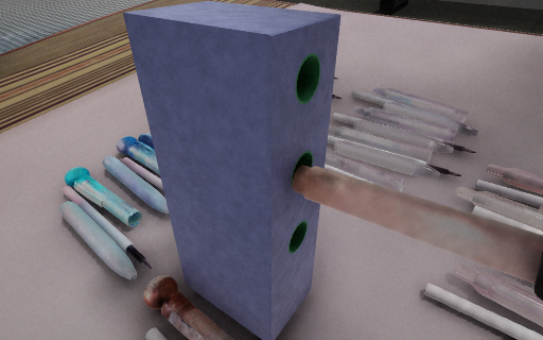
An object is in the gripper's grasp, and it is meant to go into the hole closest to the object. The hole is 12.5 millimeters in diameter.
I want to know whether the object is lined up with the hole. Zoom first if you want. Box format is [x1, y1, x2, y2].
[260, 70, 460, 270]
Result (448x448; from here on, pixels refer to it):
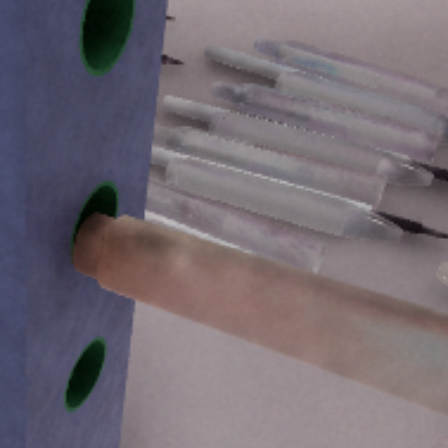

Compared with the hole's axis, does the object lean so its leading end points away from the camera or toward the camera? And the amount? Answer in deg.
3° away

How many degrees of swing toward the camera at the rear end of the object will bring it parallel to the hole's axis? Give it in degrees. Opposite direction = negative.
-3

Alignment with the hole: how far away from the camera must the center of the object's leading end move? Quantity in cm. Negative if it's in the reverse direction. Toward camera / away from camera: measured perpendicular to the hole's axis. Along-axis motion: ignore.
+0.2

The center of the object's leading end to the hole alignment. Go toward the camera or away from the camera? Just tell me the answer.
Away

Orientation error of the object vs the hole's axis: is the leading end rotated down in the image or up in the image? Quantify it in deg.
3° down

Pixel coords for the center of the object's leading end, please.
[89, 243]

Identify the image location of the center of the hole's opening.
[95, 225]

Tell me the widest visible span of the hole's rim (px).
84

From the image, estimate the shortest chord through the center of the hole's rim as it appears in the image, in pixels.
34

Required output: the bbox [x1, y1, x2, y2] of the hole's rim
[72, 185, 116, 264]

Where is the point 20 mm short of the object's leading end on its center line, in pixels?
[218, 286]

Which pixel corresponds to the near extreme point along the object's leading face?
[75, 238]

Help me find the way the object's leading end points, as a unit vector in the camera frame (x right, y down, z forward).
[-0.80, -0.27, 0.53]

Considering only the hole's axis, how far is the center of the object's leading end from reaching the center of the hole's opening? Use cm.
0.1 cm

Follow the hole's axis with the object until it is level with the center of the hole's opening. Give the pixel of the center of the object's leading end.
[82, 240]
